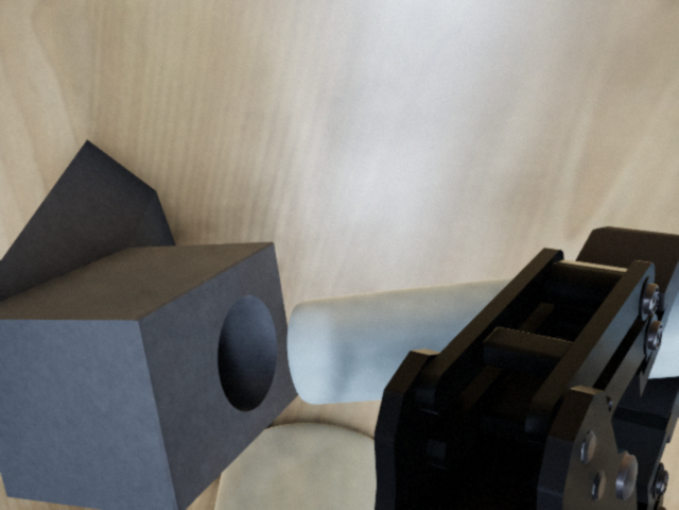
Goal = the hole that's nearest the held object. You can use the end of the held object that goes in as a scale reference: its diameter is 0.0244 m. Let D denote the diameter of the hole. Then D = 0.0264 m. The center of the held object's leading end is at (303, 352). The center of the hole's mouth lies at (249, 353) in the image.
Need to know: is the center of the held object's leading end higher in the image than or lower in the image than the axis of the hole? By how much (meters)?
higher, 0.0005 m
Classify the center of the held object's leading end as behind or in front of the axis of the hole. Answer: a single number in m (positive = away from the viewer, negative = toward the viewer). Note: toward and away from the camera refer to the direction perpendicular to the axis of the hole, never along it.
0.0084
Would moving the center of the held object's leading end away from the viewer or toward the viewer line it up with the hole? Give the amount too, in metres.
toward, 0.0084 m
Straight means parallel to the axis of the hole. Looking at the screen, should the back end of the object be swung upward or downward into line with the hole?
downward
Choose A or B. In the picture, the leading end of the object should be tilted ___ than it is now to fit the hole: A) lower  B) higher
B
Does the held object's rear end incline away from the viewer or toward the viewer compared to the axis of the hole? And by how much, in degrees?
away, 6.9°
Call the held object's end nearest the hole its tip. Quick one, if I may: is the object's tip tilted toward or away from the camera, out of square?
Toward
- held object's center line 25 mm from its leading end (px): (407, 342)
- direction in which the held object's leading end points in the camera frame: [-0.95, 0.12, 0.28]
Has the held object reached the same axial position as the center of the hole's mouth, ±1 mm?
no
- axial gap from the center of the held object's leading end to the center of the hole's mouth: 0.0097 m
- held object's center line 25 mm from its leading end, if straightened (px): (404, 354)
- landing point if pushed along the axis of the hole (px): (267, 351)
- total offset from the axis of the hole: 0.0085 m
